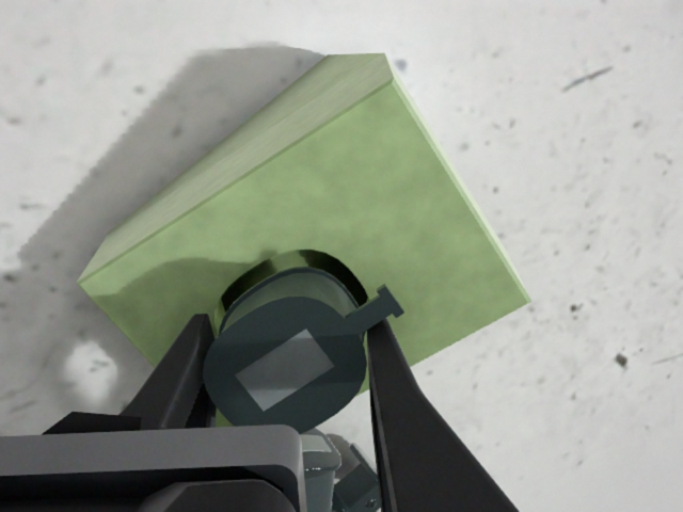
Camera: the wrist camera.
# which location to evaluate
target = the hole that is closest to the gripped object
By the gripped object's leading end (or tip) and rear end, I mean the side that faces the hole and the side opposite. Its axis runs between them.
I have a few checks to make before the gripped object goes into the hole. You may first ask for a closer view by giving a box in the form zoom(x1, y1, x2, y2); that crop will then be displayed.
zoom(120, 130, 420, 430)
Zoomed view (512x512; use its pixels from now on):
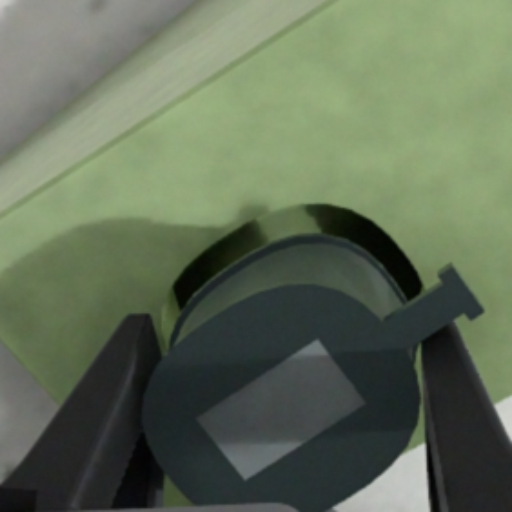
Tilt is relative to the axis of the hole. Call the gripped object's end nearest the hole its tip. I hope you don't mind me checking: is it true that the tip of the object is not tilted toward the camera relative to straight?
Yes
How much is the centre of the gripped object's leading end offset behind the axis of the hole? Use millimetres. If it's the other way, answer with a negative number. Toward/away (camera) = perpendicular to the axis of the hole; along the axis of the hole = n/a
0
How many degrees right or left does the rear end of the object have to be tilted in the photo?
3° right.
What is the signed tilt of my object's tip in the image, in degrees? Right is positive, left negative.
3°
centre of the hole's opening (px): (295, 320)
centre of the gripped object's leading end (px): (293, 345)
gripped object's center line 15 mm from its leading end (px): (284, 392)
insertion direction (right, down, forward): [-0.02, -0.43, 0.90]
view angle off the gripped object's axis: 23 deg
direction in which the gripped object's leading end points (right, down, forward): [0.01, -0.28, 0.96]
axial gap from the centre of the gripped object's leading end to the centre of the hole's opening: 7 mm
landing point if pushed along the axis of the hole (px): (295, 321)
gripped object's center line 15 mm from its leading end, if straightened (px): (288, 409)
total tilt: 9 deg
